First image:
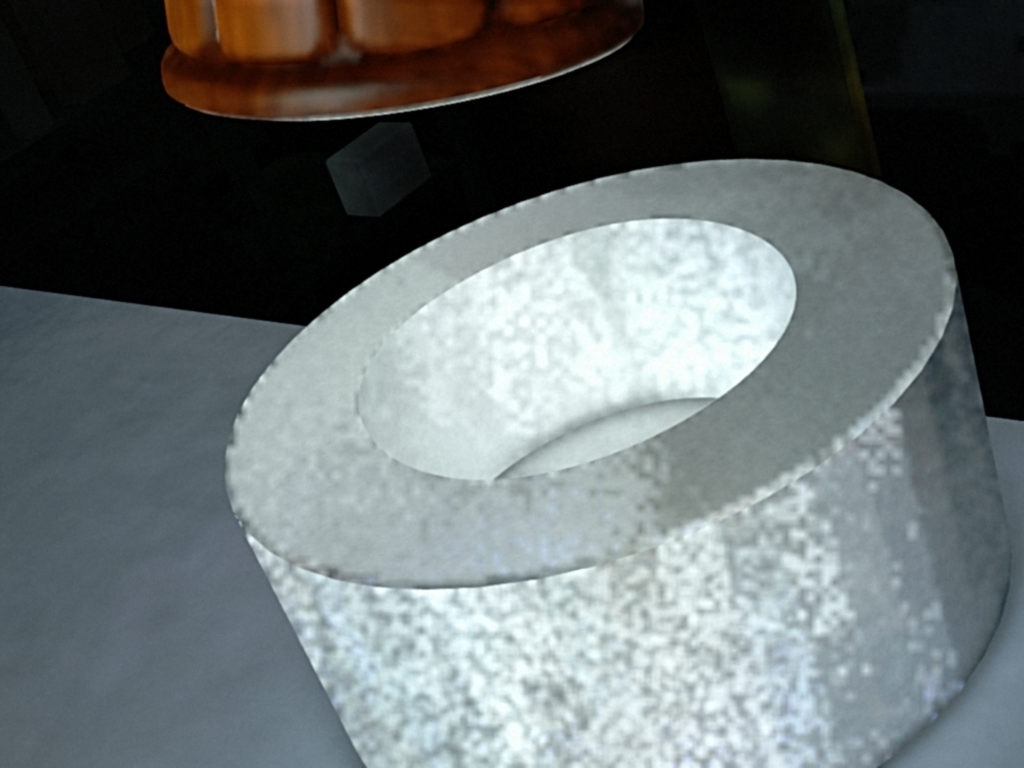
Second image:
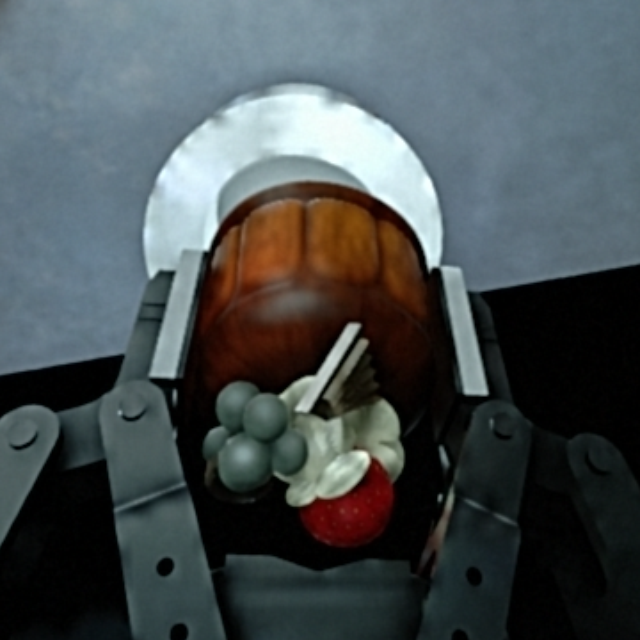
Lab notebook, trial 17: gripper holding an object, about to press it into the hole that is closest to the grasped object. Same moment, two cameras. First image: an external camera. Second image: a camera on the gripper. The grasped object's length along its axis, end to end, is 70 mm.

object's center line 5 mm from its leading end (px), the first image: (400, 17)
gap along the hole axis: 45.9 mm
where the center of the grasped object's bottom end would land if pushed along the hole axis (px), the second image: (313, 228)
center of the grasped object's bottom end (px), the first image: (406, 55)

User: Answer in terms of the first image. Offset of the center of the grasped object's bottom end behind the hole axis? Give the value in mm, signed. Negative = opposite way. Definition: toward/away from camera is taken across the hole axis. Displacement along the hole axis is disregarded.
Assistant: +2.3

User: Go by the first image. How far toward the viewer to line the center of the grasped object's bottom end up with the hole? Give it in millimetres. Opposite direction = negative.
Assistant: +2.3
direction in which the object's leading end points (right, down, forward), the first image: [0.12, 0.90, 0.42]

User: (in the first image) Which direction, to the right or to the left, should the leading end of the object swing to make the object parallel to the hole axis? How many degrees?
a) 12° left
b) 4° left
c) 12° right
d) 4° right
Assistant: c

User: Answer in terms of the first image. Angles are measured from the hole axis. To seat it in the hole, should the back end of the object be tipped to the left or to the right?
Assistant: left
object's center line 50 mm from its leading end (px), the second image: (310, 412)
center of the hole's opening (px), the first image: (571, 335)
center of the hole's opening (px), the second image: (295, 243)

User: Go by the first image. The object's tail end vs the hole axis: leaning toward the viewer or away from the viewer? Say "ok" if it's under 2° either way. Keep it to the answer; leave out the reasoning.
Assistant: away

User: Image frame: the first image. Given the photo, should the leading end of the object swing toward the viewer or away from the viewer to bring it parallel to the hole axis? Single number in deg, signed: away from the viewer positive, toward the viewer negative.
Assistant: +4
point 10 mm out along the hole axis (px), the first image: (550, 276)
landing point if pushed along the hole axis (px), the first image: (515, 347)
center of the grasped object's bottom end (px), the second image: (316, 277)
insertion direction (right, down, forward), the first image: [0.31, 0.82, 0.48]
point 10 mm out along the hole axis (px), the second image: (295, 253)
